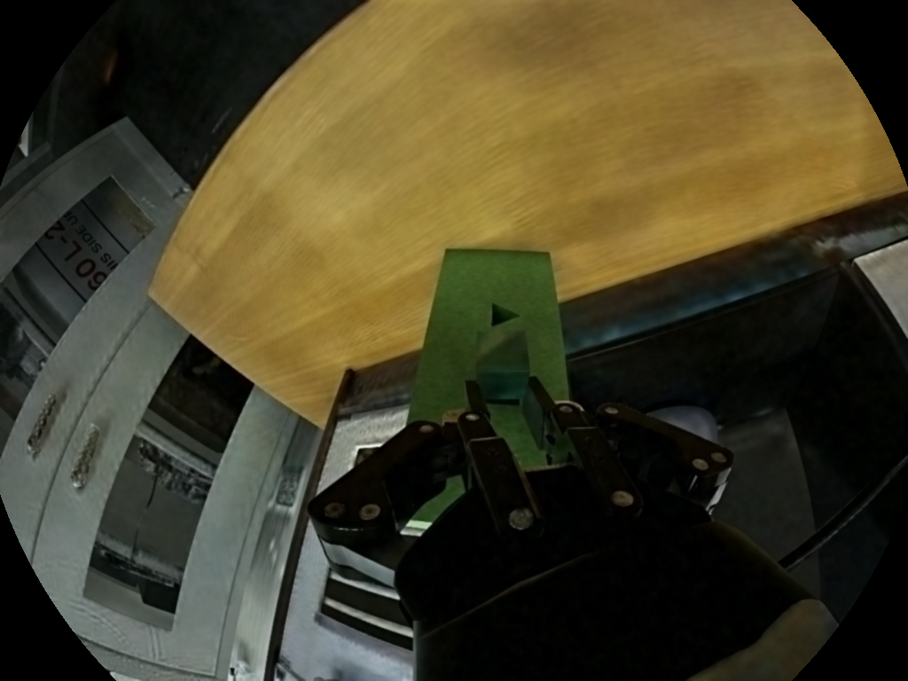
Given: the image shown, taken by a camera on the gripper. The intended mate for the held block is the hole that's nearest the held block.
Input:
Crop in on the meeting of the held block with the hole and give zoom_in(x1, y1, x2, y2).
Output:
zoom_in(410, 320, 560, 470)
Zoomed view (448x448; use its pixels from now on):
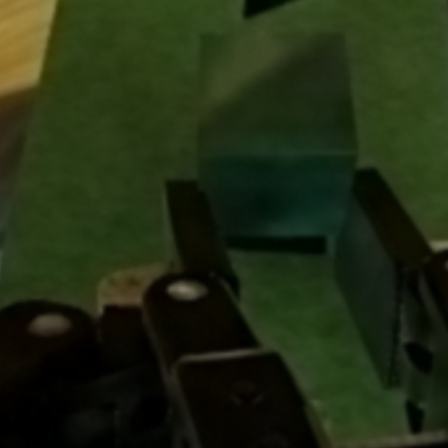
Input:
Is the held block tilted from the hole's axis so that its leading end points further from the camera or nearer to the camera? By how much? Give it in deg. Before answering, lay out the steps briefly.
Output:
If it were straight, the held block would be seen about 33° from end-on
It's seen about 34° from end-on
Its tail end leans 34 - 33 = 1° further from the camera, so its leading end points nearer to the camera
=> 1 deg nearer
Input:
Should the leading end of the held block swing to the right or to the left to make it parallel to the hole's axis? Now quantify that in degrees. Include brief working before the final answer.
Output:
Leading end at (268, 177)
20 mm back along its center line: (273, 109)
If it were straight, that would be at (274, 110)
The difference has a component of 0.4 px to the left
At about 6.02 px/mm, that's 0.4 / 6.02 = 0.1 mm
Its tail end leans asin(0.1 / 20) = 0° that way
=> 0 deg
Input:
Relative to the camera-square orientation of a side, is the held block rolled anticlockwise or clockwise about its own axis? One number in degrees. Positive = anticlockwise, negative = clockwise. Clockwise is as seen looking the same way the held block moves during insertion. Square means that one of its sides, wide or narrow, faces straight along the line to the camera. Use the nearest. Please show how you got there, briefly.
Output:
Across its leading end, its midline runs from (199, 177) to (337, 176)
Square to the camera, that would run from (200, 172) to (337, 182)
So it's rolled about 6° anticlockwise
=> 6
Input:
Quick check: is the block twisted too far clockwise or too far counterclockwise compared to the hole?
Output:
counterclockwise
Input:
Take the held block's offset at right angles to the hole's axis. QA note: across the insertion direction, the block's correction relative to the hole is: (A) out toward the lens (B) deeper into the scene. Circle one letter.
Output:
B
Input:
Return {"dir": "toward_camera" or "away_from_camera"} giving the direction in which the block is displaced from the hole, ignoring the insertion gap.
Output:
{"dir": "toward_camera"}
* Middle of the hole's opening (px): (265, 191)
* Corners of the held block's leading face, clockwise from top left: (200, 122), (332, 121), (342, 236), (199, 237)
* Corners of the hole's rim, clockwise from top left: (202, 132), (333, 138), (333, 255), (191, 247)
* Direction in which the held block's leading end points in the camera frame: [0.07, 0.65, 0.76]
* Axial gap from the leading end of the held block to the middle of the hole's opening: 18.4 mm
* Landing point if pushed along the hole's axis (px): (264, 228)
